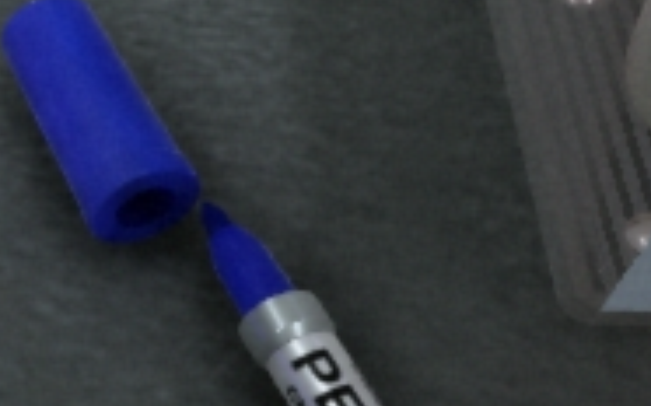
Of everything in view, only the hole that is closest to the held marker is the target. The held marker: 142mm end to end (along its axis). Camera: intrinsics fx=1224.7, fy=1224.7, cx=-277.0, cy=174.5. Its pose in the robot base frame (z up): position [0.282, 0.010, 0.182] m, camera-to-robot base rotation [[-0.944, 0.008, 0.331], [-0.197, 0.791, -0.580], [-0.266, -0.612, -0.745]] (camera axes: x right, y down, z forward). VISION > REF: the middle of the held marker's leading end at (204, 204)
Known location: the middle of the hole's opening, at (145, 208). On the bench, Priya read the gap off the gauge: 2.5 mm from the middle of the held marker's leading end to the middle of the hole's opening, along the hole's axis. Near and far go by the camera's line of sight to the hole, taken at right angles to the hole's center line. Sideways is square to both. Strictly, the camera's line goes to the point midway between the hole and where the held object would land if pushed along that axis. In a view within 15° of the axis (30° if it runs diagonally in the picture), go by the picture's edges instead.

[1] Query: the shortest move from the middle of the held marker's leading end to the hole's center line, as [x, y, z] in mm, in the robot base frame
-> [8.1, 3.5, 0.4]
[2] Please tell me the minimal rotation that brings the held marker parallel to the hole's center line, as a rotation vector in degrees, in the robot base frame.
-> [-1, -1, -1]
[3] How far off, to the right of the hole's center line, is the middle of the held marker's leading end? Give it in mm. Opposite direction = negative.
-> 8.3
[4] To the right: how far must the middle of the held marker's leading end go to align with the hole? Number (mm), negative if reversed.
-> -8.3
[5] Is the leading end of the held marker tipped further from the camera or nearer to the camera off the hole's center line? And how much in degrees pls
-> 1 degree further
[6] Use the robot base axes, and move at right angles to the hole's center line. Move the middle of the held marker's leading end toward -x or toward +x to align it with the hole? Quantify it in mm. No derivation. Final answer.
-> 8.1 mm +x
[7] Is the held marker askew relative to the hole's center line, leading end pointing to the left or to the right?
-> Left
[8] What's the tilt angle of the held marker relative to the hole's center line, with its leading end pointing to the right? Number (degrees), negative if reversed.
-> -2
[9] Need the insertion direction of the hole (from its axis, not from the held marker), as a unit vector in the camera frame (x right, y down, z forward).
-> [-0.20, -0.74, 0.64]
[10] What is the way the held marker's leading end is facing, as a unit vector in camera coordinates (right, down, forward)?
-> [-0.21, -0.72, 0.66]
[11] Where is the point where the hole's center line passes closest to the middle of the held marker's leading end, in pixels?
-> (152, 219)
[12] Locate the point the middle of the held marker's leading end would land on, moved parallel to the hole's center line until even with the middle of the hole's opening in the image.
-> (197, 192)
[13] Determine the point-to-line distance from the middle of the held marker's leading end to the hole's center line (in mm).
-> 8.8
